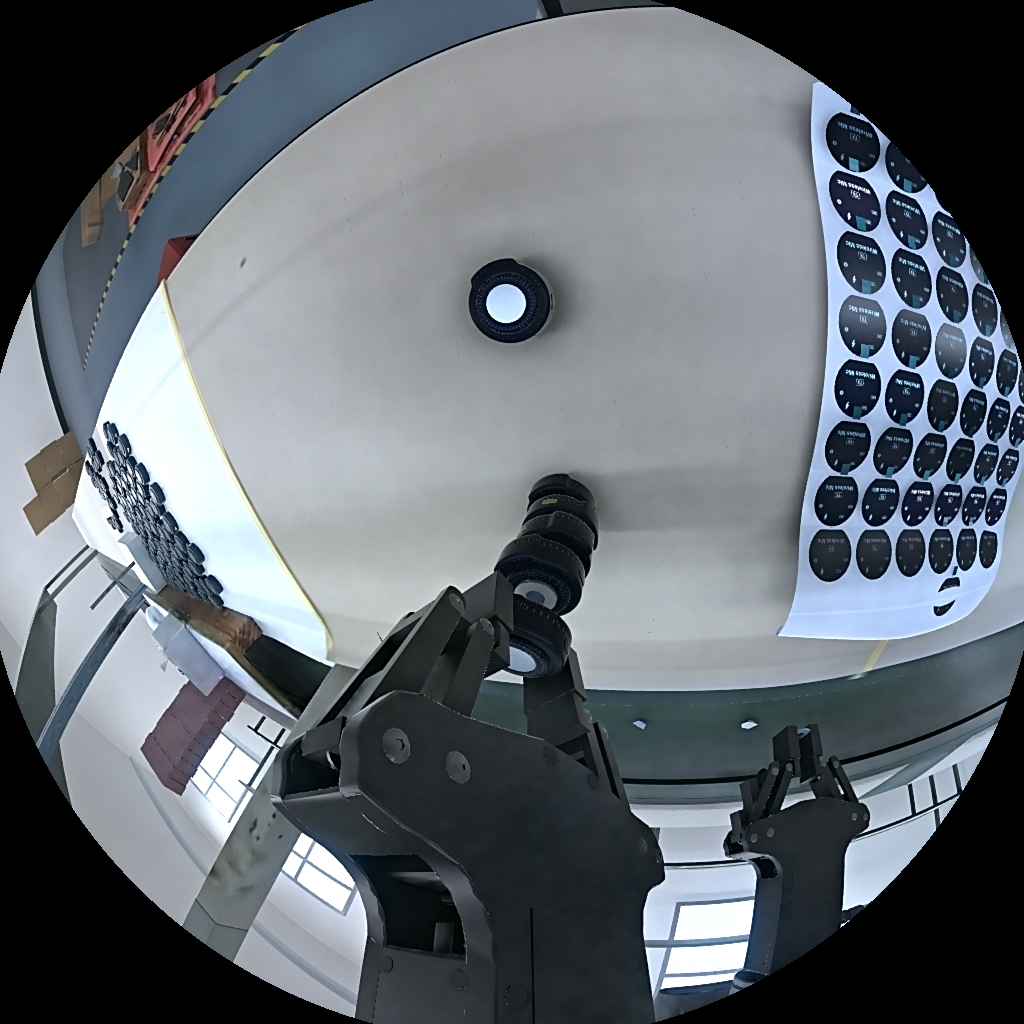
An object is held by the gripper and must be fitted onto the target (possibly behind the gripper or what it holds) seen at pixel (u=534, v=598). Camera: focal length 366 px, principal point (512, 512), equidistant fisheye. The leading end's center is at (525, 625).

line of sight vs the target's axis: 49°
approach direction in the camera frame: [0.27, -0.55, 0.79]
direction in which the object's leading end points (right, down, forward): [0.35, -0.58, 0.74]
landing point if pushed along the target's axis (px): (533, 601)
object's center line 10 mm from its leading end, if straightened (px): (516, 651)

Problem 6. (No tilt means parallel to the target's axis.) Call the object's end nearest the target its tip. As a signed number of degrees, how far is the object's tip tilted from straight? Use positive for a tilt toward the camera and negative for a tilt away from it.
+4°

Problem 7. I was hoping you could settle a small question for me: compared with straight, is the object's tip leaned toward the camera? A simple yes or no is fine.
Yes

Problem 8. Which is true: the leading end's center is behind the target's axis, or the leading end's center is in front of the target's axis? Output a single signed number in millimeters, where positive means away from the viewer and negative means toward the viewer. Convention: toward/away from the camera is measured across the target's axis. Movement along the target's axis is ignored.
+2

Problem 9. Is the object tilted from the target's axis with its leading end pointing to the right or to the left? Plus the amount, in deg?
4° right

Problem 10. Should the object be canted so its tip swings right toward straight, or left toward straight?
Left
